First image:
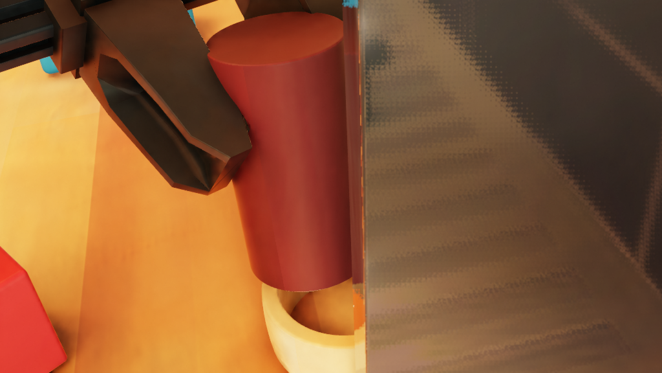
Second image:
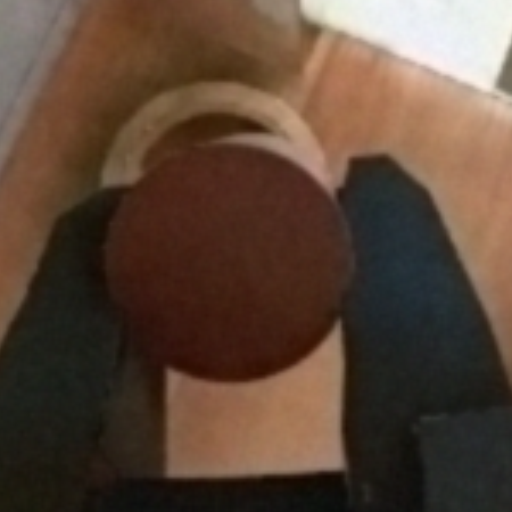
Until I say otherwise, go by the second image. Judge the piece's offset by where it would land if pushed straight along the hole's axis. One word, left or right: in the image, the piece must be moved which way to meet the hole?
left
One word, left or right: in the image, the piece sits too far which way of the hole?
right
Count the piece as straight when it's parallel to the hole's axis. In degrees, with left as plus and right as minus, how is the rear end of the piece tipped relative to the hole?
+3.1°
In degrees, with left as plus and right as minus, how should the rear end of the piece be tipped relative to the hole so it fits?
-3.1°
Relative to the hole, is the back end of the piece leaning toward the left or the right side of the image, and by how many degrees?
Toward the left side, 3.1 degrees
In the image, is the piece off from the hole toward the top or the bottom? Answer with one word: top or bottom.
bottom
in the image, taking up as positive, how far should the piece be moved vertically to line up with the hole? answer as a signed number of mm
+3.6 mm
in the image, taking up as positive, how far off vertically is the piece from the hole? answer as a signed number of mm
-3.6 mm
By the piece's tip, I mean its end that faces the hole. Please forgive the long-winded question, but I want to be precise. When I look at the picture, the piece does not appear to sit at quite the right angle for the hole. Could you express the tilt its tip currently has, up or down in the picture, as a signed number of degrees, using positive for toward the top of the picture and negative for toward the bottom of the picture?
+6.4°
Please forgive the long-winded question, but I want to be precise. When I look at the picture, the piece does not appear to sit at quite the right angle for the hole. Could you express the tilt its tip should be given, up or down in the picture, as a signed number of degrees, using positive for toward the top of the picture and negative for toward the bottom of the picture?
-6.4°
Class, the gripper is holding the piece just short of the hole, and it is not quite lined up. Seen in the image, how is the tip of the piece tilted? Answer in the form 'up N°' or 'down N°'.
up 6.4°
